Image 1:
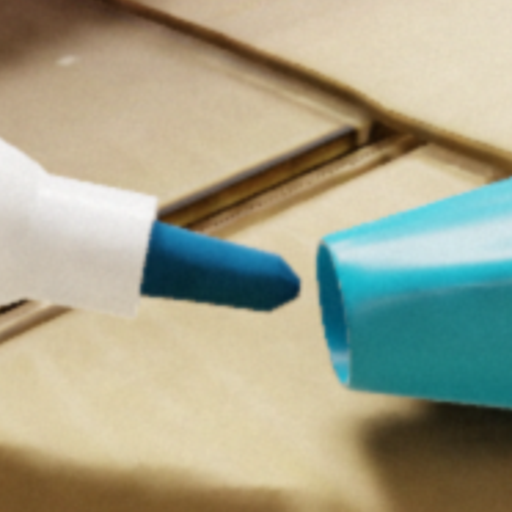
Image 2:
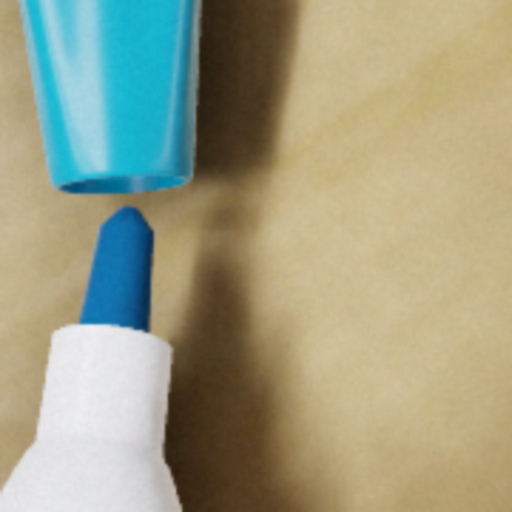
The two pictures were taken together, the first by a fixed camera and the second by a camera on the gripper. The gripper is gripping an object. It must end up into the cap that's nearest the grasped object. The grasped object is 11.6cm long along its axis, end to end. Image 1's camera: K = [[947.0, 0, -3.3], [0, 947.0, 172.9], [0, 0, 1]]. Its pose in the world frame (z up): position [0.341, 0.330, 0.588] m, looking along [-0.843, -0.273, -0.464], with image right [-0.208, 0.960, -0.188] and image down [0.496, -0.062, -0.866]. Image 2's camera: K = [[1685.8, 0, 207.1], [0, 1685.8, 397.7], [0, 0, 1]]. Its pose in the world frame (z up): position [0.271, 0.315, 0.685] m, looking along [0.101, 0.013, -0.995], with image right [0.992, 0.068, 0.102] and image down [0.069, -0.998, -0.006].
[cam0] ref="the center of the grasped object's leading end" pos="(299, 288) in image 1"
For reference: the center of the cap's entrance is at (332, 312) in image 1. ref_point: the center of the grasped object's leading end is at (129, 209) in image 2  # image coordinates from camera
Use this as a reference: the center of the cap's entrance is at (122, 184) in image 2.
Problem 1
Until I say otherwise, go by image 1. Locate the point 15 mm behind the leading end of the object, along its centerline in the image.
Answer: (110, 251)
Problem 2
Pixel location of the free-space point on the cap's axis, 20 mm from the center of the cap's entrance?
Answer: (82, 337)
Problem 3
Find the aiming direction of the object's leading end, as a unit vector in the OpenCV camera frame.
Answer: [0.96, 0.18, -0.21]
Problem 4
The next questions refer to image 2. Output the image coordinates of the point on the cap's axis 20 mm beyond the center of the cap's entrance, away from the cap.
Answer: (137, 414)
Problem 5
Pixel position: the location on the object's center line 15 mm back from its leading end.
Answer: (108, 378)
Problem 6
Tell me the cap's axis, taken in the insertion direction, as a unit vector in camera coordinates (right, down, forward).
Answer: [-0.06, -1.00, 0.00]
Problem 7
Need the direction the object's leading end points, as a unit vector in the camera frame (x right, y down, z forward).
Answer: [0.11, -0.96, 0.26]
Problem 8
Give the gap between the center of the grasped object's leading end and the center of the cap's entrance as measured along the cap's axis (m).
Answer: 0.002 m
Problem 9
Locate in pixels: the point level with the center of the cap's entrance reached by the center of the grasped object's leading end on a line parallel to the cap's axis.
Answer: (127, 180)
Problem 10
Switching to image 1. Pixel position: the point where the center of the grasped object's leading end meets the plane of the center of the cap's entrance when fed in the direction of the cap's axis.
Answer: (332, 285)
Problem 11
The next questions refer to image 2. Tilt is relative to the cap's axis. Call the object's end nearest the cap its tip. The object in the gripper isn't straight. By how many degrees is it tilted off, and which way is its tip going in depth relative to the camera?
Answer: 15°, tip away from the camera
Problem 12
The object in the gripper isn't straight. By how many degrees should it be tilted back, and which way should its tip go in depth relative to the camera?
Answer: 15°, tip toward the camera
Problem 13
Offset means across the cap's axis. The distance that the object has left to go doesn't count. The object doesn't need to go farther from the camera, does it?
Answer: Yes, it does.
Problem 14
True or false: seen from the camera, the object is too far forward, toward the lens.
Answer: True
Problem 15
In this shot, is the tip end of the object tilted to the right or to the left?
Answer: It's tilted to the right.
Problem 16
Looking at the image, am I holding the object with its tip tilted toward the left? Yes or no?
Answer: No
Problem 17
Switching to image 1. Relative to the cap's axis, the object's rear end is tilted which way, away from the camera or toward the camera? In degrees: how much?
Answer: 0°
